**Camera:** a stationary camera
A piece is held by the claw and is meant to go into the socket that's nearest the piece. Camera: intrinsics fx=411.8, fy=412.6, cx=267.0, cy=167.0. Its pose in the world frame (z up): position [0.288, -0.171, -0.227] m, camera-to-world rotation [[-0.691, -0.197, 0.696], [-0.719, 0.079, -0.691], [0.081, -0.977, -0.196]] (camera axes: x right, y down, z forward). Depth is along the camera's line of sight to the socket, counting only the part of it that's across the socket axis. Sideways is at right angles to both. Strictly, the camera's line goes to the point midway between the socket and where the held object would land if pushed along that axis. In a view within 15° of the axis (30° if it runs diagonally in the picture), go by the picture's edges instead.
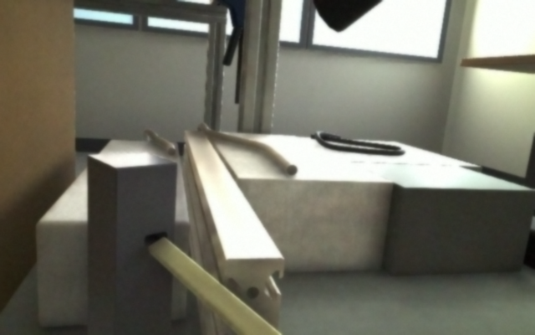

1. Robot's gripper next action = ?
Swing the piece's tail end 5° toward the top of the picture and 4° toward the viewer, pivoting on its leading end. Twist it 24° clockwise, as seen from its tail end. Move the piece 1 mm toward the top of the picture. Then push it straight in.
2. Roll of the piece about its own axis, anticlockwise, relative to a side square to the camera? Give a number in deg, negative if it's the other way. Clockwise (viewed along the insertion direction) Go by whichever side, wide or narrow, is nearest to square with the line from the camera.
-21
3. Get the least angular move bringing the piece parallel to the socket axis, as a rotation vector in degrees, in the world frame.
[0, 6, 0]
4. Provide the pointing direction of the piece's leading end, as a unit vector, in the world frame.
[0.99, -0.01, 0.11]
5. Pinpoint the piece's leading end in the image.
(156, 244)
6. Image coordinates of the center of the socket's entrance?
(155, 240)
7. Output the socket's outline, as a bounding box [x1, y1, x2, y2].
[144, 231, 167, 250]
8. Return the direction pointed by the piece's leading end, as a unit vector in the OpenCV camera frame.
[-0.67, -0.30, 0.68]
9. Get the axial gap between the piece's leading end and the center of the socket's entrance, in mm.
2 mm
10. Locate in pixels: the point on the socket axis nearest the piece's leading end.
(158, 242)
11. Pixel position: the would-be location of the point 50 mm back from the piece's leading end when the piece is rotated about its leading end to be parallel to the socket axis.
(236, 296)
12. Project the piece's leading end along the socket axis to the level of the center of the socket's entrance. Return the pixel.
(154, 242)
